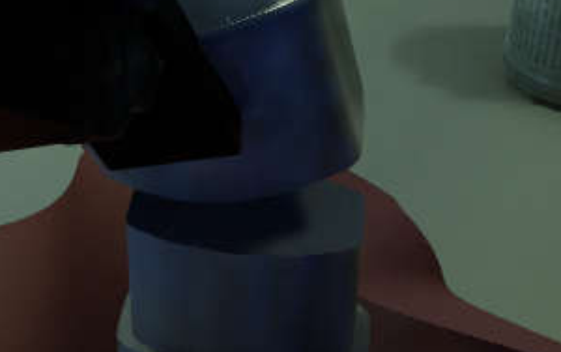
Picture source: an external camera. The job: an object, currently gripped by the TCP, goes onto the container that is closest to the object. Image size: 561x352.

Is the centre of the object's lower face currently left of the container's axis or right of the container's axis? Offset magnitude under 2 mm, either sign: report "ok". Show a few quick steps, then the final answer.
Lower end at (227, 127), container at (244, 207)
Gap along the axis ≈ 13.2 mm
Pushed straight on, it lands at (227, 189)
Its miss has a component of 18.1 px left
Scale that way ≈ 5.78 px/mm
Offset = 18.1 / 5.78 = 3.1 mm
=> left

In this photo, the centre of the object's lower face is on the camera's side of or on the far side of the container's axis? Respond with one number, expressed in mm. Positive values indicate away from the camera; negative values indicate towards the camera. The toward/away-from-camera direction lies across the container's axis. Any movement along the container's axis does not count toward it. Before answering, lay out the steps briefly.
Lower end at (227, 127), container at (244, 207)
Gap along the axis ≈ 13.2 mm
Pushed straight on, it lands at (227, 189)
Its miss has a component of 18.2 px away from the camera
Scale that way ≈ 3.4 px/mm
Offset = 18.2 / 3.4 = 5.4 mm
=> 5.4

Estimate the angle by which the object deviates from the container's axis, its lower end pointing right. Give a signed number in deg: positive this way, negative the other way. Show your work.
Lower end at (227, 127)
10 mm back along its center line: (214, 95)
If it were straight, that would be at (228, 77)
The difference has a component of 13.7 px left
At about 6.08 px/mm, that's 13.7 / 6.08 = 2.3 mm
Its tail end leans asin(2.3 / 10) = 13° that way, so its lower end points right
=> 13

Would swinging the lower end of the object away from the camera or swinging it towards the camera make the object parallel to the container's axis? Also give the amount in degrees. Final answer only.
towards, 24°

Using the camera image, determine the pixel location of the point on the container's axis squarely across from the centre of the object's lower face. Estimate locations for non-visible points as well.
(246, 144)
